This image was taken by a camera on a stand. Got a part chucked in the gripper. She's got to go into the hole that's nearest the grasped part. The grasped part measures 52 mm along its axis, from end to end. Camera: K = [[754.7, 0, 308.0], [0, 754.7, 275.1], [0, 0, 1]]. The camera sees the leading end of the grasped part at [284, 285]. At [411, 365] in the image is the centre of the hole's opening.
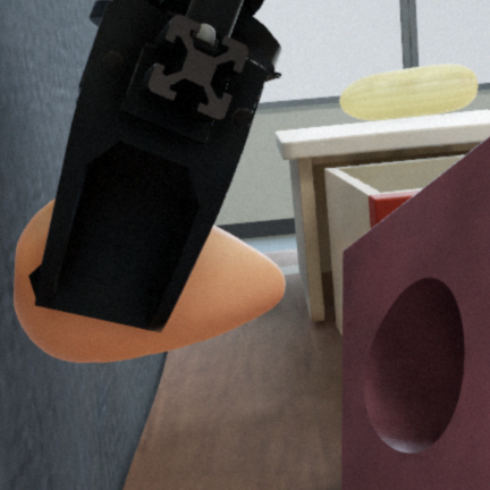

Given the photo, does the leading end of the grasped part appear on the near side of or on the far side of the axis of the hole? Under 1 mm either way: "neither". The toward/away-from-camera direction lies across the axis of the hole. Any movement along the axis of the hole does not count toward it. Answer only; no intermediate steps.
far side
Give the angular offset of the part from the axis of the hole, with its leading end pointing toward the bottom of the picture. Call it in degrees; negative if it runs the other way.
-10
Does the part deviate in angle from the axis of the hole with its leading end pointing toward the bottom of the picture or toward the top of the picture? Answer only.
up
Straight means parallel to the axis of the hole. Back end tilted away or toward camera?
away
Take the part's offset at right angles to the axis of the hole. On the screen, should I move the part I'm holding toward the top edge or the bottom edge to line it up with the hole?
bottom
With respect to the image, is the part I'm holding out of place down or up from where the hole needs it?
up
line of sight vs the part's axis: 72°
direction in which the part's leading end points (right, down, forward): [0.94, 0.04, 0.33]
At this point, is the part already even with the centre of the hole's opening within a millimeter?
no
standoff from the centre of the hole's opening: 24 mm
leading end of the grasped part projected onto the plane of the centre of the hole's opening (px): [381, 307]
